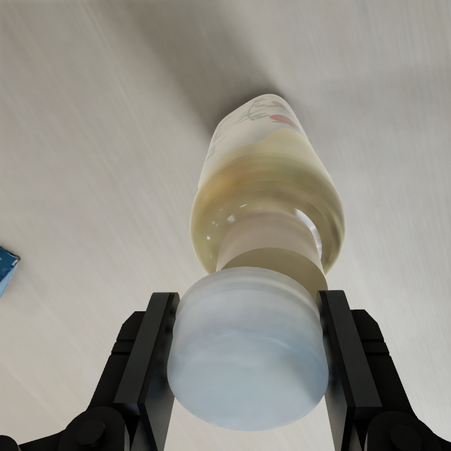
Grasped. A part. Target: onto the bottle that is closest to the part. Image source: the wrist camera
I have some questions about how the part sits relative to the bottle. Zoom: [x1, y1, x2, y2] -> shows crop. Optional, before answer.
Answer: [140, 170, 380, 410]
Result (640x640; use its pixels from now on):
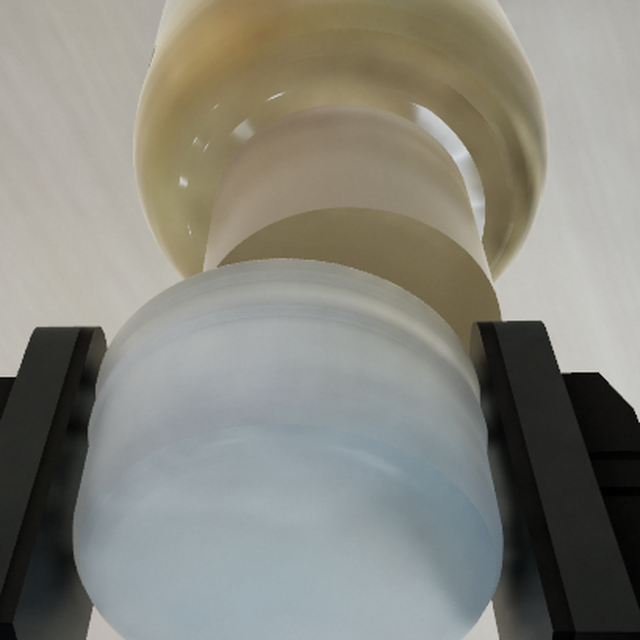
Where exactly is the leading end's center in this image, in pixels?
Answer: (286, 411)
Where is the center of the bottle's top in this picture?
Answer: (346, 338)
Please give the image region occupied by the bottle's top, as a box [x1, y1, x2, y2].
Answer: [194, 207, 503, 453]
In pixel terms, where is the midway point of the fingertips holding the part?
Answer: (287, 421)
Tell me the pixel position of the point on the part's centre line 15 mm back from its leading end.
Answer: (285, 526)
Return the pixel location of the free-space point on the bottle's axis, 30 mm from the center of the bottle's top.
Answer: (357, 550)
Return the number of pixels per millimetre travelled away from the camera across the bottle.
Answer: 6.9
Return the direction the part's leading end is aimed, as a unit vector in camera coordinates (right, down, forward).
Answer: [0.06, -0.51, 0.86]
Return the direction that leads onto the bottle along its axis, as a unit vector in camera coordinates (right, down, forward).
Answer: [0.07, -0.46, 0.88]
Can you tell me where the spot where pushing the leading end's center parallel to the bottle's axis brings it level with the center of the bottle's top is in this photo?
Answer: (287, 350)
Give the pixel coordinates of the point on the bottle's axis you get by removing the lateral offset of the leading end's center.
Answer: (349, 398)
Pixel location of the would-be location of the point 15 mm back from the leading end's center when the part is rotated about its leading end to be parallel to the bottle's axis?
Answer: (283, 520)
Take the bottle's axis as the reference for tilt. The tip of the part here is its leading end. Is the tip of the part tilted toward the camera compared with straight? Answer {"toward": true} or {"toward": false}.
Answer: {"toward": true}
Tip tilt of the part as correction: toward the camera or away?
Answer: As correction, the tip should be tilted 3° away from the camera.
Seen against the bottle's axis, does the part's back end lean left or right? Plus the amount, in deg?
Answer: 1° right
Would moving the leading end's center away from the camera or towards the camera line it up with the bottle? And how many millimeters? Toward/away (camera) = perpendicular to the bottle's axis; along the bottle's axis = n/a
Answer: 2 mm towards
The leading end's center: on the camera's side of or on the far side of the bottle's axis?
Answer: Far side
